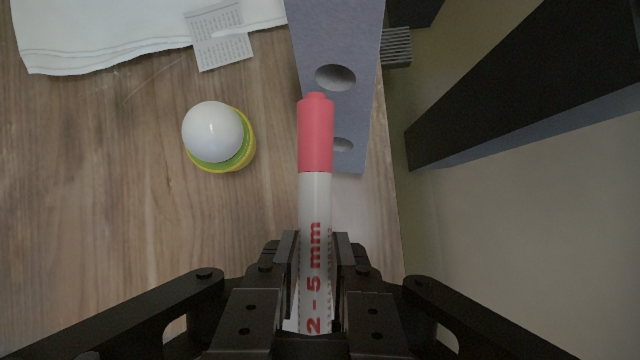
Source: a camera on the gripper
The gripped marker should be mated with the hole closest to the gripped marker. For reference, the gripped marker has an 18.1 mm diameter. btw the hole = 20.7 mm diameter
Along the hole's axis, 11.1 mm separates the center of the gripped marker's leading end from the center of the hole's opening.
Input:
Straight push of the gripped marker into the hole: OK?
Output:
Not yet. Tilt the gripped marker's tail end 9.0° left and 14.7° toward the camera, pivoting on its leading end. Move the gripped marker 8.1 mm right. Then slide it straight in.
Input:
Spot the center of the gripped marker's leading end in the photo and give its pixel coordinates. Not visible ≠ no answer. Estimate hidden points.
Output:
(315,94)
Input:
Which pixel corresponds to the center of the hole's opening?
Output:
(335,78)
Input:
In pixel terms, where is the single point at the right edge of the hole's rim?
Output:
(355,82)
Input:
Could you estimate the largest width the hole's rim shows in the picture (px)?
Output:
42 px
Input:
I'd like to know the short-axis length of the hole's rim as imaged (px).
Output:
27 px
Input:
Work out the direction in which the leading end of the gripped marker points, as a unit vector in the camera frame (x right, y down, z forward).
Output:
[0.00, -0.99, 0.11]
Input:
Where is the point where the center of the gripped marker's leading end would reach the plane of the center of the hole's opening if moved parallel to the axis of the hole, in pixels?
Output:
(318,76)
